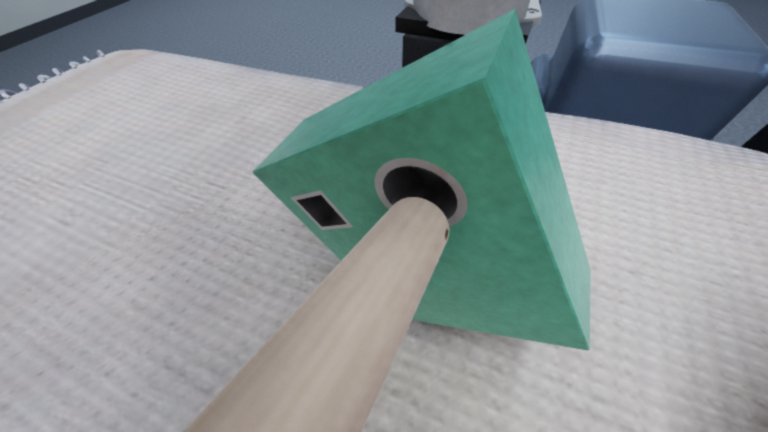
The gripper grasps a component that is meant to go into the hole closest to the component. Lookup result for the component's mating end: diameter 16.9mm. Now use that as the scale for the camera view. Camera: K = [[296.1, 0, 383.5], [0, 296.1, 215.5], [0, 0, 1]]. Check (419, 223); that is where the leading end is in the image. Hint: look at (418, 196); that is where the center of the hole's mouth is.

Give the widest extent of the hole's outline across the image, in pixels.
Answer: 78 px

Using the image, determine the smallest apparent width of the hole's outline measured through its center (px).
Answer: 51 px

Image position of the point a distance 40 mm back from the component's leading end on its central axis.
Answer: (343, 337)

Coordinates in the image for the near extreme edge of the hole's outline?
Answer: (429, 170)

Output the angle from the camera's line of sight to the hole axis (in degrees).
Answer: 50°

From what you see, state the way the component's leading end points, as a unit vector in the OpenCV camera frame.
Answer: [0.40, -0.43, 0.81]

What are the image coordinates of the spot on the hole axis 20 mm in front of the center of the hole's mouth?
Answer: (391, 254)

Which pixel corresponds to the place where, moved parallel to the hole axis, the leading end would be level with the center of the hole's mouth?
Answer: (427, 204)

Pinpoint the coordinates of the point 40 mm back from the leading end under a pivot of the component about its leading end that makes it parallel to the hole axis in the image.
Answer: (350, 378)

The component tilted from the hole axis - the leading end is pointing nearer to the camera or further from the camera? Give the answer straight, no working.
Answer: Further

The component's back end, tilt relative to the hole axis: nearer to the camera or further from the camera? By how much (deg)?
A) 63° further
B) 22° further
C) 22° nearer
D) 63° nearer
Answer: C

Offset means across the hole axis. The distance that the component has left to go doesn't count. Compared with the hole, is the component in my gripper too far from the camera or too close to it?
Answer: It's too far from the camera.

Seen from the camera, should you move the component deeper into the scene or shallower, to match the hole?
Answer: Shallower

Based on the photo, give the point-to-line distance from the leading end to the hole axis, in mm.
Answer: 3.5 mm
